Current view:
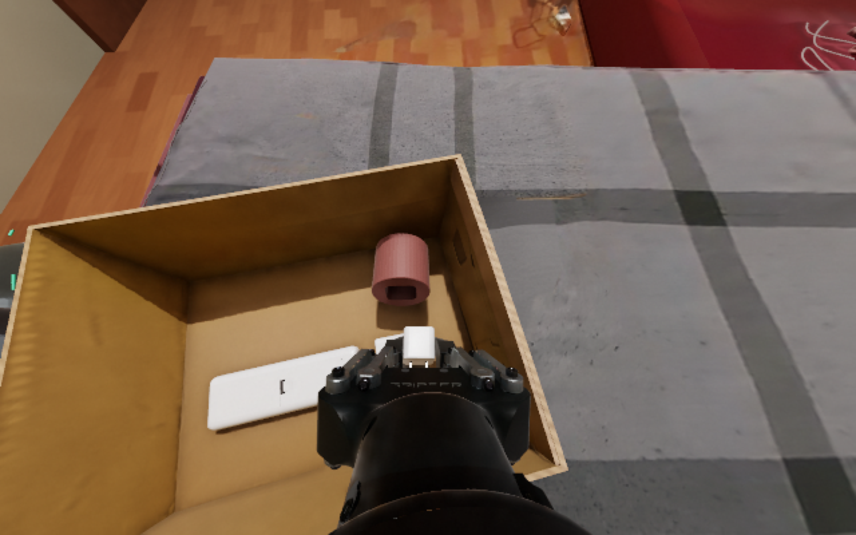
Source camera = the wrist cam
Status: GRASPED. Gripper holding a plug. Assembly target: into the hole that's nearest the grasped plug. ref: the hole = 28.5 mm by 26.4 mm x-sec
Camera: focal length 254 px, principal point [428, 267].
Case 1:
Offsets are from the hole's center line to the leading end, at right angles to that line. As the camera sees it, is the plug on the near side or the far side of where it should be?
the far side
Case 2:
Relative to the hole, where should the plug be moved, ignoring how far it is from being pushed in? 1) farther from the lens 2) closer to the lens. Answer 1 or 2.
2
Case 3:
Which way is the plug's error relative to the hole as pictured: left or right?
Right
